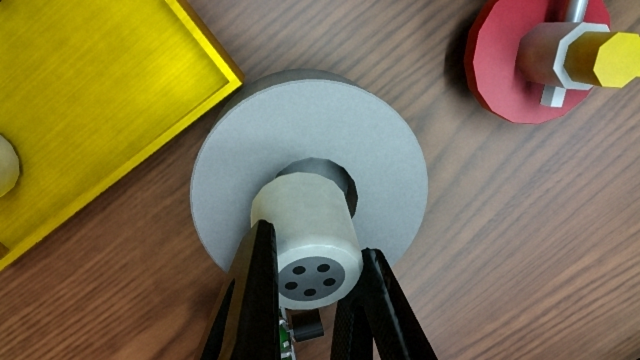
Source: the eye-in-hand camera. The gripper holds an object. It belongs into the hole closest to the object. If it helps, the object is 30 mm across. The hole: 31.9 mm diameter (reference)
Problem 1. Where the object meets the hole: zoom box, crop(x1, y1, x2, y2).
crop(170, 80, 400, 310)
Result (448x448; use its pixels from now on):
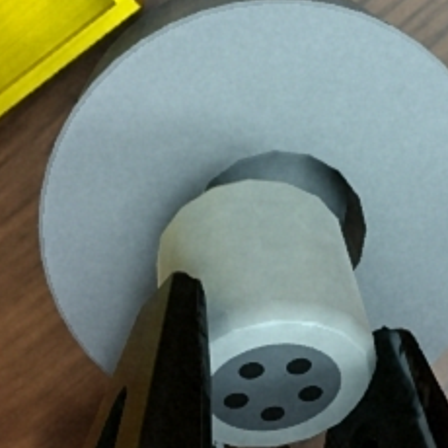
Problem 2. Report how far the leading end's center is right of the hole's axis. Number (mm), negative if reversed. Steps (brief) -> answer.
Leading end at (249, 243), hole at (278, 236)
Gap along the axis ≈ 11.0 mm
Pushed straight in, it lands at (245, 219)
Its miss has a component of 28.7 px left
Scale that way ≈ 5.58 px/mm
Offset = 28.7 / 5.58 = 5.1 mm
Answer: -5.1
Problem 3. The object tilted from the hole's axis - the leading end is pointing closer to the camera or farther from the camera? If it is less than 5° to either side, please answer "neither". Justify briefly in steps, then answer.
If it were straight, the object would be seen about 24° from end-on
It's seen about 43° from end-on
Its back end leans 43 - 24 = 19° farther from the camera, so its leading end points closer to the camera
Answer: Closer
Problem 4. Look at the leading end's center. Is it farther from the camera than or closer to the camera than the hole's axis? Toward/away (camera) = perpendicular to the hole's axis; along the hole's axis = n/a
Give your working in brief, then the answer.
Leading end at (249, 243), hole at (278, 236)
Gap along the axis ≈ 11.0 mm
Pushed straight in, it lands at (245, 219)
Its miss has a component of 23.8 px closer to the camera
Scale that way ≈ 5.15 px/mm
Offset = 23.8 / 5.15 = 4.6 mm
Answer: Closer
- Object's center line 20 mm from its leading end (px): (264, 334)
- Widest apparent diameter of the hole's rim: 180 px
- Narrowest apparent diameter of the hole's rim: 162 px
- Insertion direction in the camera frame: [-0.12, -0.34, 0.93]
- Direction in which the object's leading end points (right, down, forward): [-0.15, -0.63, 0.77]
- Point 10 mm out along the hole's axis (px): (284, 259)
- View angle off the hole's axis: 23°
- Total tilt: 19°
